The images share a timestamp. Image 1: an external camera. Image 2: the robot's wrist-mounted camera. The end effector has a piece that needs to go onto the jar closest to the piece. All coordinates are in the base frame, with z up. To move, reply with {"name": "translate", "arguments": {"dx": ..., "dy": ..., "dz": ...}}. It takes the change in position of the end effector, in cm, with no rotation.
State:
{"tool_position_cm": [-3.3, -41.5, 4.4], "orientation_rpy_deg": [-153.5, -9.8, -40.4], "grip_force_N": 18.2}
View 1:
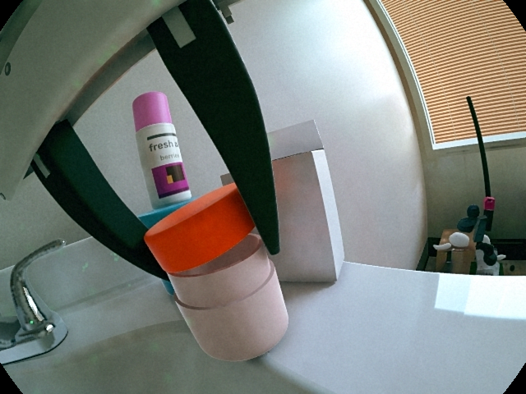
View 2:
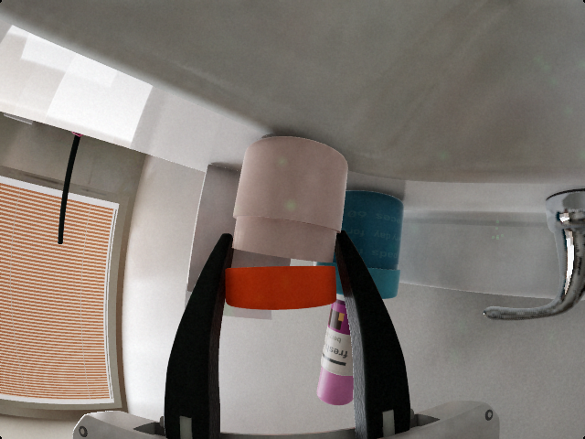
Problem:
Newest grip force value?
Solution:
18.2 N
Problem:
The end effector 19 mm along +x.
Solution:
{"name": "translate", "arguments": {"dx": 1.9, "dy": 0.0, "dz": 0.0}}
